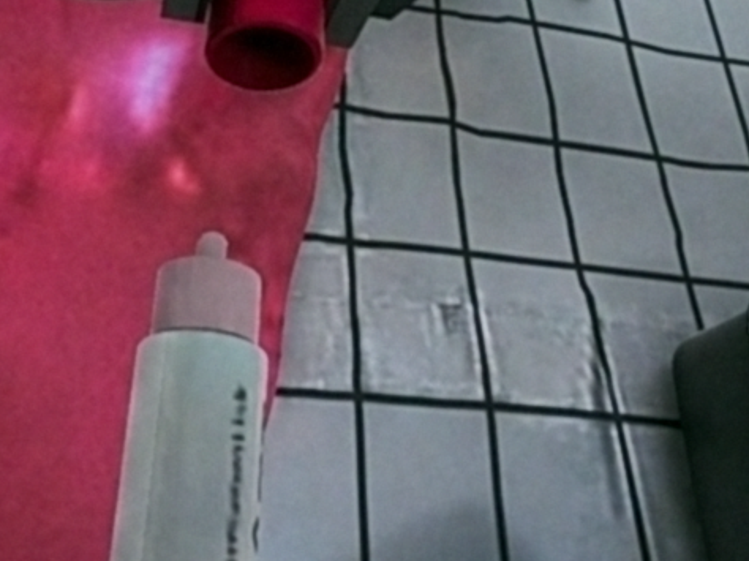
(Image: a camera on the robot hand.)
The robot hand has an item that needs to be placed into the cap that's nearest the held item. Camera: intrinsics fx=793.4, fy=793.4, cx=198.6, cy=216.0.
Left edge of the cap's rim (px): [212, 56]
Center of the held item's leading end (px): [213, 233]
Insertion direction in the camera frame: [0.08, -0.90, 0.44]
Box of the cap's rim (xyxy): [212, 27, 314, 89]
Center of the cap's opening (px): [263, 59]
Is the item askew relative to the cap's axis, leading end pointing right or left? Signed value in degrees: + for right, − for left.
0.4
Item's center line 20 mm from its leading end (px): [199, 391]
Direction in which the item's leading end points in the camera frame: [0.09, -0.89, 0.45]
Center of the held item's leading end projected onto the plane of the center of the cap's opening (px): [227, 66]
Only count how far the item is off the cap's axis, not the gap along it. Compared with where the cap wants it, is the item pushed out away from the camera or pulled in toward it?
Pushed out
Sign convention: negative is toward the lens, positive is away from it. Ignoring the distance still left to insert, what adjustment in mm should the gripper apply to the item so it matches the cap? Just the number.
-2
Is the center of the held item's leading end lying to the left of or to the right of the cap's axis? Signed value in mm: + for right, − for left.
-5
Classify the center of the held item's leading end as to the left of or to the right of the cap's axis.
Left
